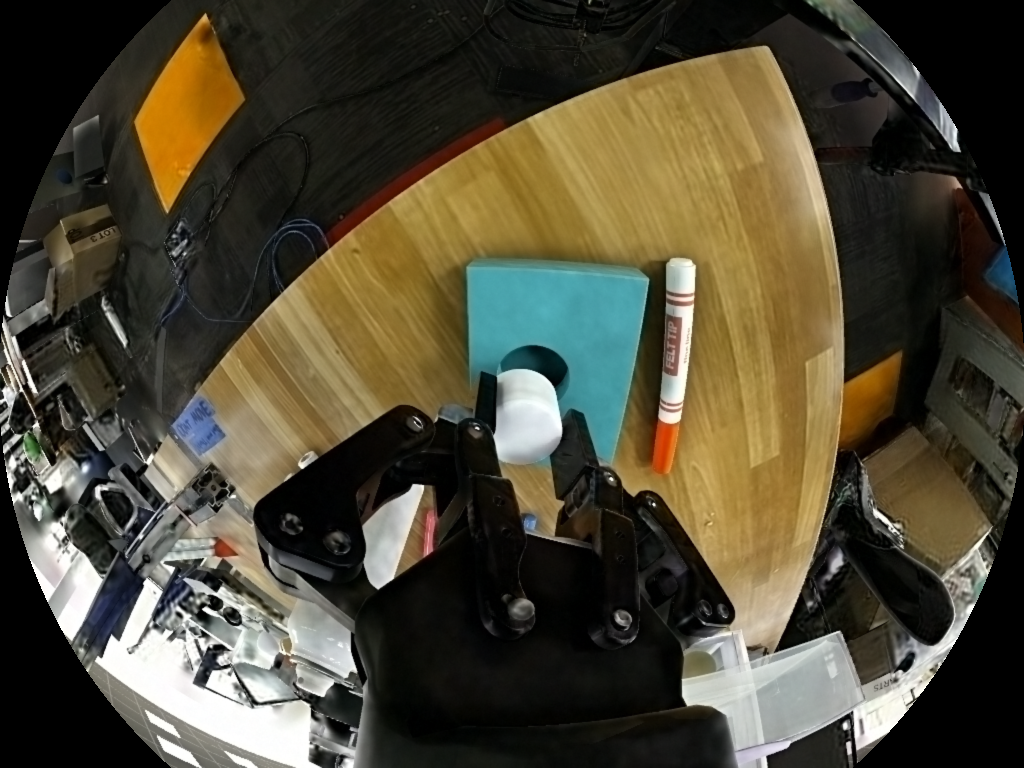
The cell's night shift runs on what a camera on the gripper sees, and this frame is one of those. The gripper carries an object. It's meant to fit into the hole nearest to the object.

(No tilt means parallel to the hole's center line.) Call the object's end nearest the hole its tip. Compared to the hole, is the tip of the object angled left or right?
Left.
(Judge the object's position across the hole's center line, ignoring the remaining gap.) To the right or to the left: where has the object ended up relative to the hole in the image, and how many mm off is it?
To the left, 5 mm
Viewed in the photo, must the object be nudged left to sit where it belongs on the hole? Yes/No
No
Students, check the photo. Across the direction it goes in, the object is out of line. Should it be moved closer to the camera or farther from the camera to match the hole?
Closer
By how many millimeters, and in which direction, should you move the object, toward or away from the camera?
4 mm toward the camera
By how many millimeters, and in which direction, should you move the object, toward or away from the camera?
4 mm toward the camera
